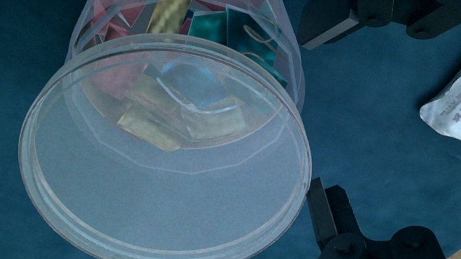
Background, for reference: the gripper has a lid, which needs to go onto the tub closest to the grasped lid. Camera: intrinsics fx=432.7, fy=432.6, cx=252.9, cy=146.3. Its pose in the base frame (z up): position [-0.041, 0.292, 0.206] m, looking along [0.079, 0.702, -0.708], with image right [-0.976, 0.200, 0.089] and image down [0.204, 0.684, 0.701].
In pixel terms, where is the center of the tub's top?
(188, 100)
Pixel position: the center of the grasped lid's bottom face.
(173, 162)
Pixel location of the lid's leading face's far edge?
(169, 252)
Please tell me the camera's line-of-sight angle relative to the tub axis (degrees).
38°
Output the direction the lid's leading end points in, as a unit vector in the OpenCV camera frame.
[-0.06, -0.58, 0.81]
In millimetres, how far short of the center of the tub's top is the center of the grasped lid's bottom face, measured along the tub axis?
29.8 mm
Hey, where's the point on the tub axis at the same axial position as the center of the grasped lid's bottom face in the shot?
(187, 151)
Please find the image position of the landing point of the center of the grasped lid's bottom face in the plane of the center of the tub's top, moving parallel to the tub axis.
(176, 110)
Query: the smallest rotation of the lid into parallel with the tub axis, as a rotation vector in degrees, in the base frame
[-9, 0, 0]
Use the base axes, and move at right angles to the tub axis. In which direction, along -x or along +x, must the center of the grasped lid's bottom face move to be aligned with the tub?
-x
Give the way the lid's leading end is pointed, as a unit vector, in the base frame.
[0.00, 0.16, -0.99]
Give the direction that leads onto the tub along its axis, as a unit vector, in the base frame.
[0.00, 0.00, -1.00]
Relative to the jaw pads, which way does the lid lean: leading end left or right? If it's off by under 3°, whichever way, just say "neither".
neither
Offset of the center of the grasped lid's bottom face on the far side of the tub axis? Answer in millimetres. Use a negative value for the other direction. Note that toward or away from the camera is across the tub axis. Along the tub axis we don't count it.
5.8
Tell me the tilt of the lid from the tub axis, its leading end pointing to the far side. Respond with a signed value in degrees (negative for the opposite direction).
9
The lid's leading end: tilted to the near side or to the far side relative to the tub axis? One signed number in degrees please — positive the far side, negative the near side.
9
